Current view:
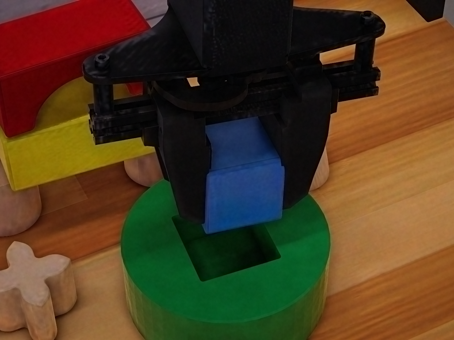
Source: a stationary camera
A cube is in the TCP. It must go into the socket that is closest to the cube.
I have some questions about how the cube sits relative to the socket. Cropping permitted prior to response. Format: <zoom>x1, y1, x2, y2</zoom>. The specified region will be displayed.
<zoom>110, 120, 310, 320</zoom>
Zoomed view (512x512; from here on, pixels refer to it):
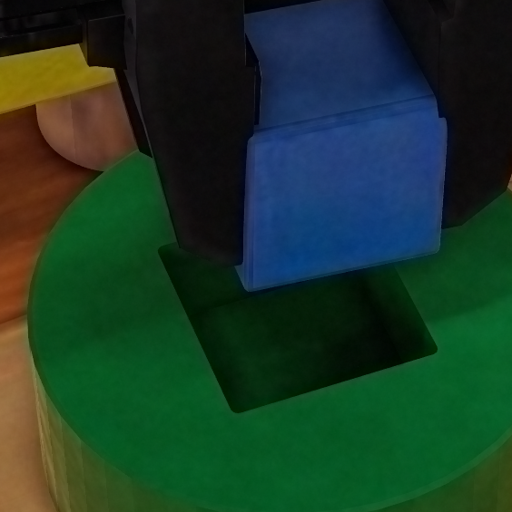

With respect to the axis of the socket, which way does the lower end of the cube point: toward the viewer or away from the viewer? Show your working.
If it were straight, the cube would be seen about 42° from end-on
It's seen about 48° from end-on
Its rear end leans 48 - 42 = 6° away from the viewer, so its lower end points toward the viewer
Answer: toward

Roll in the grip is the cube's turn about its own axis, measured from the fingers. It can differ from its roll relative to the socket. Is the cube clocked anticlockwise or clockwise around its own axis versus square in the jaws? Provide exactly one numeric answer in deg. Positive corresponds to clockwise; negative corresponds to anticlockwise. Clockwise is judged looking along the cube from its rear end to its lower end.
-1

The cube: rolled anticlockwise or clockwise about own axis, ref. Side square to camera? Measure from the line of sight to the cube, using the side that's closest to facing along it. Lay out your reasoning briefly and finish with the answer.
Across its lower end, its midline runs from (213, 224) to (404, 186)
Square to the camera, that would run from (209, 202) to (410, 208)
So it's rolled about 19° anticlockwise
Answer: anticlockwise

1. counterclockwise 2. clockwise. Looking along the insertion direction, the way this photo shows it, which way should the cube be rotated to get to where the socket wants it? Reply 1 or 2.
1

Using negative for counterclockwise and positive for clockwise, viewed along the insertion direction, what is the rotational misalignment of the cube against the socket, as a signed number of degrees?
+3°

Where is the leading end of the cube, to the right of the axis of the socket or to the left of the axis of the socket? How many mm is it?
right, 2.2 mm

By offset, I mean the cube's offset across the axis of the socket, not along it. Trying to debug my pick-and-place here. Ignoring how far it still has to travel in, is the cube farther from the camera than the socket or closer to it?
Farther

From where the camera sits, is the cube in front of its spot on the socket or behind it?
behind
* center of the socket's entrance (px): (295, 299)
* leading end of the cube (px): (309, 205)
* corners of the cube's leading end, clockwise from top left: (183, 156), (369, 119), (441, 255), (245, 296)
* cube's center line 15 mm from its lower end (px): (312, 125)
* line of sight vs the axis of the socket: 40 degrees
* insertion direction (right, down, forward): [0.01, 0.69, 0.72]
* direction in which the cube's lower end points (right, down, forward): [-0.02, 0.76, 0.65]
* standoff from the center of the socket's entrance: 14.2 mm
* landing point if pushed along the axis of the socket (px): (310, 270)
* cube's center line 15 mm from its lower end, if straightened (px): (309, 132)
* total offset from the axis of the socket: 5.9 mm
